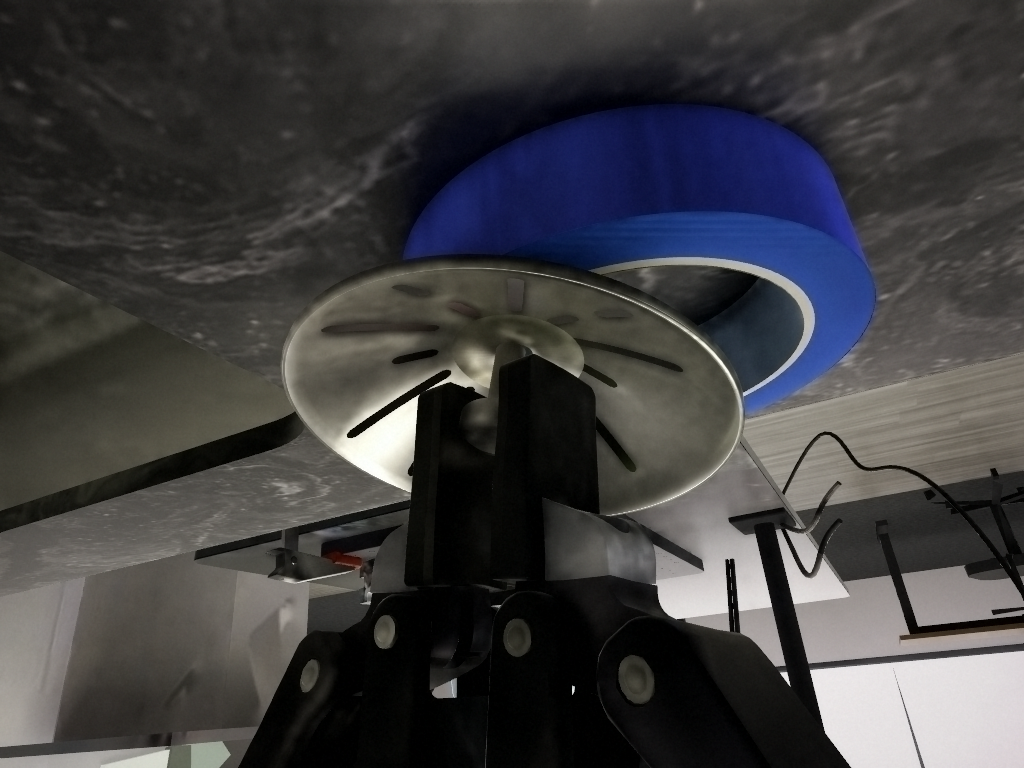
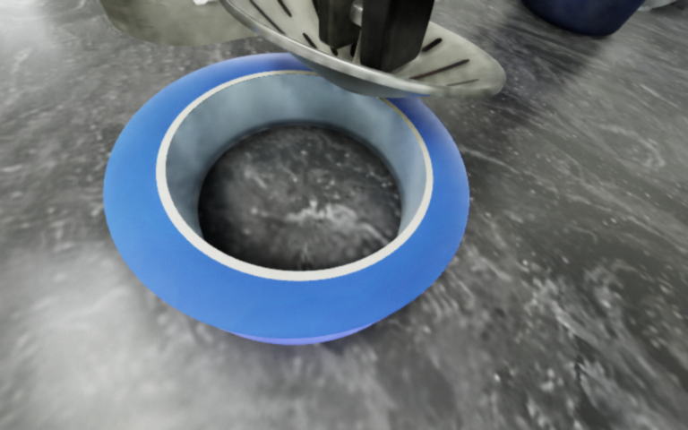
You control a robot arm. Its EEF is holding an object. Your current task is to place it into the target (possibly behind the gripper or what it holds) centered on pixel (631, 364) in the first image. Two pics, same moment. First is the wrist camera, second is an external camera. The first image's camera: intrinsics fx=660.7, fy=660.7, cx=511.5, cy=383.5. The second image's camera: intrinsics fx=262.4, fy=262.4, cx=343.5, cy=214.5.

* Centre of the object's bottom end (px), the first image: (519, 351)
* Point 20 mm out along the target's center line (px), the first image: (644, 443)
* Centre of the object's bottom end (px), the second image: (356, 82)
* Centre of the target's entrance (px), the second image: (305, 149)
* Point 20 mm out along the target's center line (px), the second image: (305, 90)
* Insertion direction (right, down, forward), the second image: [-0.13, 0.50, 0.86]
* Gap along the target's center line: 5.4 mm
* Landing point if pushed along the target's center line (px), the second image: (354, 95)
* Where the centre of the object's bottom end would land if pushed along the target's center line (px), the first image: (517, 328)
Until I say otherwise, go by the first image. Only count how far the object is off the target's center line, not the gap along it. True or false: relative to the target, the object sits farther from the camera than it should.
False
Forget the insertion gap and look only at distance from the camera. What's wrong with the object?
Too close to the camera.
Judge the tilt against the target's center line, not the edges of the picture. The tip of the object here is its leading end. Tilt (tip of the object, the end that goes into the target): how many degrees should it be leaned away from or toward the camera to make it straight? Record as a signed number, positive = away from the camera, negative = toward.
-9.5°
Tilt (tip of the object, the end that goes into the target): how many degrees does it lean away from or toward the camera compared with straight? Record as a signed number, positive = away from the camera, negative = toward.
9.5°
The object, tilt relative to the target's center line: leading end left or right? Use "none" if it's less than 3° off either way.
Right
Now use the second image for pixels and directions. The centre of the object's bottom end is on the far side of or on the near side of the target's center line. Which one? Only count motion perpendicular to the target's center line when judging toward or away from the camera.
Far side
